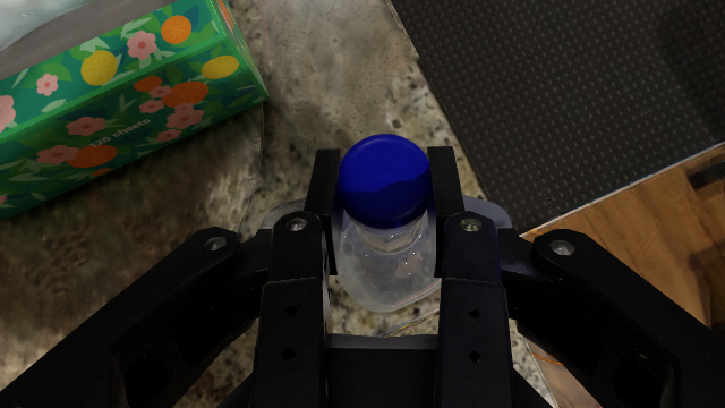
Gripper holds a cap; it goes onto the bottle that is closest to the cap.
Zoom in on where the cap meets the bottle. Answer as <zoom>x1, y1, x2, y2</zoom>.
<zoom>300, 90, 470, 260</zoom>
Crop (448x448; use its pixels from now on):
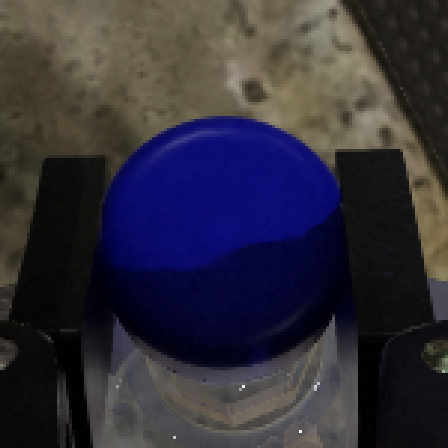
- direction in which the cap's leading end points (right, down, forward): [0.06, 0.18, 0.98]
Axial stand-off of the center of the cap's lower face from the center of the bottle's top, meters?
Can't tell exactly when looking along the axis: about 0.0010 to 0.0180 m. A side view would settle it.
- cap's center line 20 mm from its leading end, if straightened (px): [218, 234]
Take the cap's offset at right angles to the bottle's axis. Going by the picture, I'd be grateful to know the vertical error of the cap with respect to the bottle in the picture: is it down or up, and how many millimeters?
Up, 5.7 mm
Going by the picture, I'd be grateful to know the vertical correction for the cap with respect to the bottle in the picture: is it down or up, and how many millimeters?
Down, 5.7 mm
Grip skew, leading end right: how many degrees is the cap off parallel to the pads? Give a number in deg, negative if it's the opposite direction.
-1
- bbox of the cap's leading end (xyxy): [110, 160, 341, 386]
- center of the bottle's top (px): [230, 325]
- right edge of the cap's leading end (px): [341, 269]
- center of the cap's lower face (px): [224, 271]
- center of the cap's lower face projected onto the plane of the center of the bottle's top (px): [226, 282]
